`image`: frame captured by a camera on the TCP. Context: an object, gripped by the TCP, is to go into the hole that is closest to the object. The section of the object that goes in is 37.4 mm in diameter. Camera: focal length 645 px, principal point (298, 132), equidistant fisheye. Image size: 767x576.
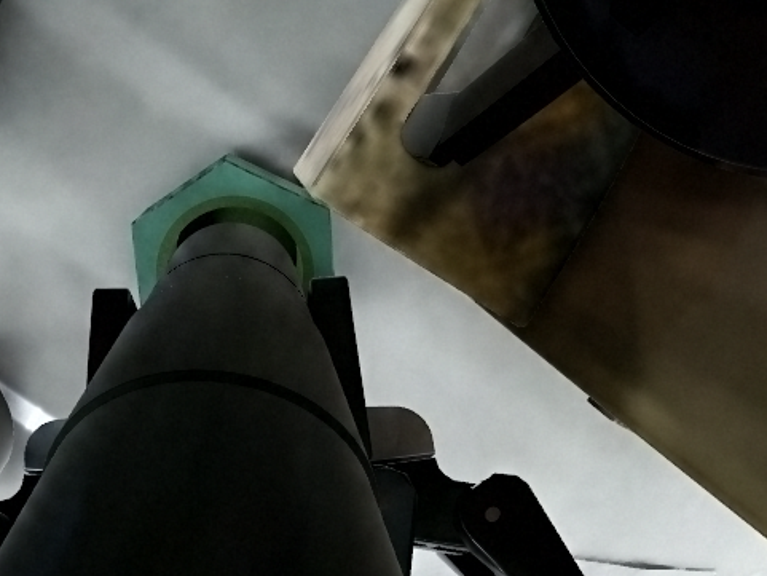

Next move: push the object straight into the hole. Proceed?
Yes. It's lined up and straight, so slide it straight in.
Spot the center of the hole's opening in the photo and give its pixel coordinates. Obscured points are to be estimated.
(234, 273)
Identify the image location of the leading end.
(231, 287)
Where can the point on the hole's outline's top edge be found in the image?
(233, 206)
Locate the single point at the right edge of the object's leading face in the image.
(298, 286)
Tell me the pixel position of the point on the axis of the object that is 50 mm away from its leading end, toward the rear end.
(225, 344)
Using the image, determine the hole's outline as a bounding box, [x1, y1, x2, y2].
[167, 206, 303, 337]
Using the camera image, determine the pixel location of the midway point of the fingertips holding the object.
(222, 300)
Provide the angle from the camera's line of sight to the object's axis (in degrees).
14.0 deg
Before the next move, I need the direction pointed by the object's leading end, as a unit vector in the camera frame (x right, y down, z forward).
[-0.08, 0.00, 1.00]
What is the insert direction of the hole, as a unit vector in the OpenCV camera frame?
[-0.08, -0.03, 1.00]
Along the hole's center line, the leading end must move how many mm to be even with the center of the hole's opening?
Unclear from nearly end-on: about 0 to 18 mm. A look from the side would settle it.
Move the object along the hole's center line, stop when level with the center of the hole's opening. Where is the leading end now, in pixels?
(232, 276)
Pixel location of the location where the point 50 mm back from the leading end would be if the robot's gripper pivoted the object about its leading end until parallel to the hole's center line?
(225, 350)
